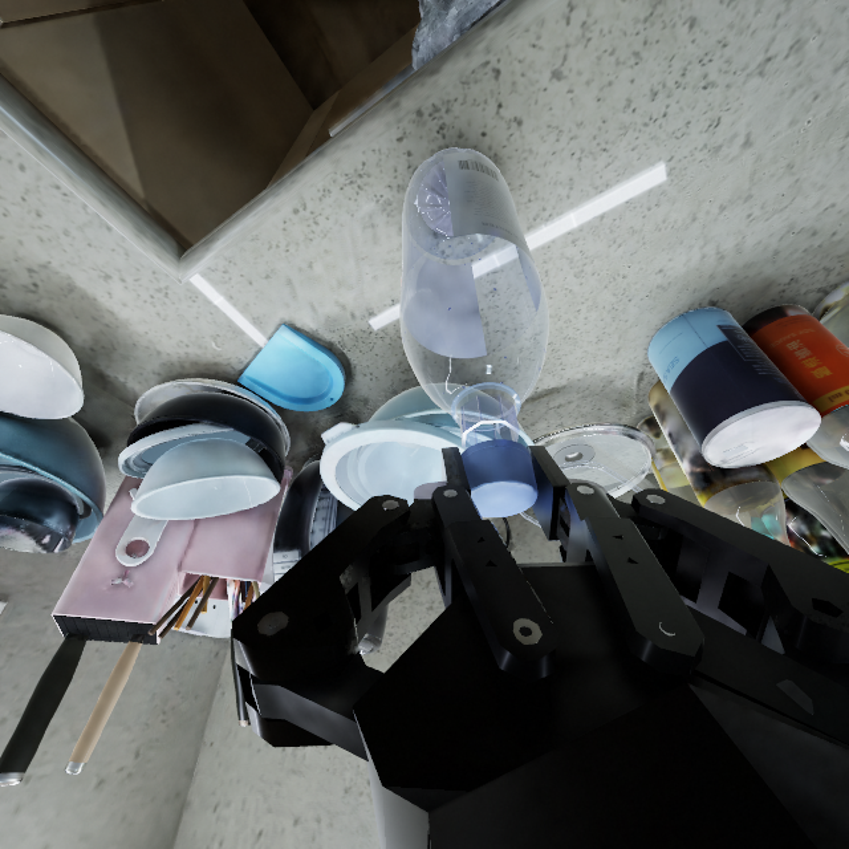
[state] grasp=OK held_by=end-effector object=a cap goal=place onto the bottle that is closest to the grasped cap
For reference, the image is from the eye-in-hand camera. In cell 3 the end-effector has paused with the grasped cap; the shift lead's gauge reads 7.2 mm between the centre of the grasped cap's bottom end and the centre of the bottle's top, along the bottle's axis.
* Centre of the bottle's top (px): (490, 439)
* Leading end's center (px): (493, 461)
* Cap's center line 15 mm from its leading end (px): (498, 493)
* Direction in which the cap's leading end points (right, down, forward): [-0.02, -0.77, 0.64]
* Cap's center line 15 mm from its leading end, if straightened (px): (498, 492)
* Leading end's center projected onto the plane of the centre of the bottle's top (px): (491, 447)
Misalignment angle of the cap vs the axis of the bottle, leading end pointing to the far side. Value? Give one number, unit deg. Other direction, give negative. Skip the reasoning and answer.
-1
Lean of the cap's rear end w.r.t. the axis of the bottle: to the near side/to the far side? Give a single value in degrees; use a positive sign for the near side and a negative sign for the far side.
-1
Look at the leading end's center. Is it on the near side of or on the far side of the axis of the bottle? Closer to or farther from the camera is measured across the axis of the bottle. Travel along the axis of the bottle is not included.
Far side
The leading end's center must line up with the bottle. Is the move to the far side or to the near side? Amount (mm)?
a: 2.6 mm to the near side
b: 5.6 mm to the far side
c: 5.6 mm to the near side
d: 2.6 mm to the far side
c
